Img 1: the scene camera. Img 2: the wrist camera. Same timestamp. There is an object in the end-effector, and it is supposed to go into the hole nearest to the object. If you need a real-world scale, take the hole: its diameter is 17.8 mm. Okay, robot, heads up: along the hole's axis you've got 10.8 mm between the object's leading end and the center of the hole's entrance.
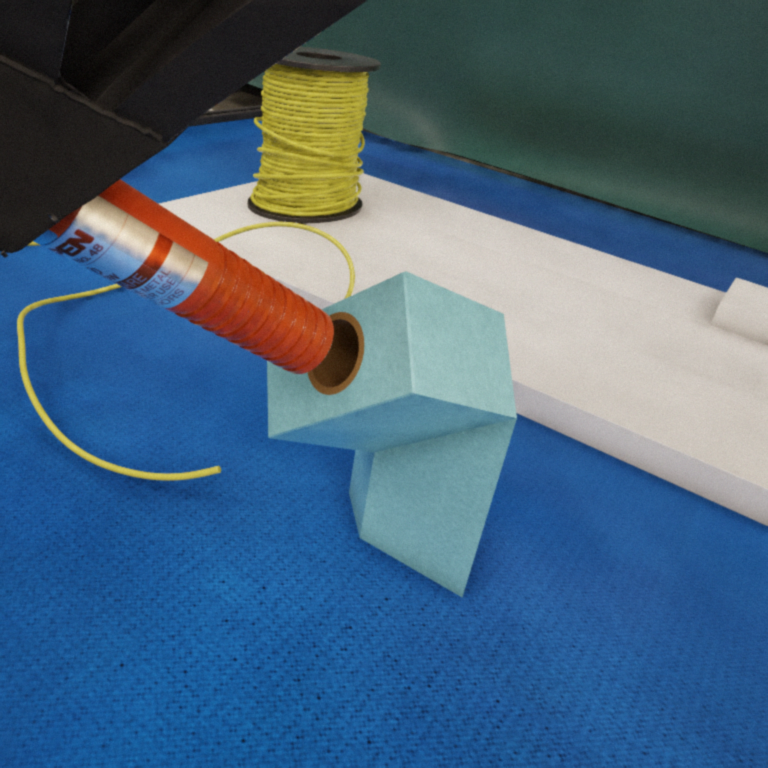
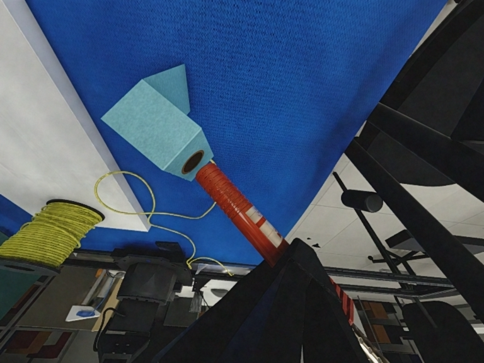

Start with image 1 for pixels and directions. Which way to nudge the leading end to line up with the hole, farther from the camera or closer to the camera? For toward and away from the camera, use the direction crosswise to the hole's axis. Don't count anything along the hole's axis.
farther
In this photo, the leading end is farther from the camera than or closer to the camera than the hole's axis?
closer
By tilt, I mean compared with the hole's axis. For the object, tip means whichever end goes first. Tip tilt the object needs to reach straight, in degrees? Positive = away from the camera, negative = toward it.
-4°
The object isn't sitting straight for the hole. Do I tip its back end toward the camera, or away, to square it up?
Away
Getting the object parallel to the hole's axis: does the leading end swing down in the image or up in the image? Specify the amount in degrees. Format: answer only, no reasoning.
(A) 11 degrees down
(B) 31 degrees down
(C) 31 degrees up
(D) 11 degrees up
D
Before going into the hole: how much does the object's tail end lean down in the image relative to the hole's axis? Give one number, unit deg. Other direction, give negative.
-11
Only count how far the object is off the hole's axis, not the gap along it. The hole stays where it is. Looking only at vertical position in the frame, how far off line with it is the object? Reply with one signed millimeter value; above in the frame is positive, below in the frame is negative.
+0.8 mm
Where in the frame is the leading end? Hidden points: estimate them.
[308, 343]
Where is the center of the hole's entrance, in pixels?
[334, 353]
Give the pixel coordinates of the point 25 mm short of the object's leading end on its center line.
[232, 299]
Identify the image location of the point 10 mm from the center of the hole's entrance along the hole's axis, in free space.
[304, 345]
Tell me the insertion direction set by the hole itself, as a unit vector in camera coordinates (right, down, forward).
[0.68, 0.17, 0.72]
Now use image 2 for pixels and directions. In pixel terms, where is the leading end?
[204, 171]
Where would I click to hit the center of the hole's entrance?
[193, 162]
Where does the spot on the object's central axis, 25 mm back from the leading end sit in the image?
[229, 198]
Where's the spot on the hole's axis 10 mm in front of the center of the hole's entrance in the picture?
[204, 171]
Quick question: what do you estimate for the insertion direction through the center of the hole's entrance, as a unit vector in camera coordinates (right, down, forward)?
[-0.77, -0.64, 0.02]
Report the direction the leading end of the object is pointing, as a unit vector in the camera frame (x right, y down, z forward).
[-0.67, -0.72, 0.18]
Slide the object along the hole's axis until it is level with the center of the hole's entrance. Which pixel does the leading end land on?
[192, 161]
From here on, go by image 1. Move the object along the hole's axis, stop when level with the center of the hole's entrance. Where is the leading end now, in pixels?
[340, 351]
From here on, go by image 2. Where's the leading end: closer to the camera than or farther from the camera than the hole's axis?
closer
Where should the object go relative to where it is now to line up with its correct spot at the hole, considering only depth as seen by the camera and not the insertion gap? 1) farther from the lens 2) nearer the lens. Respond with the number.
1
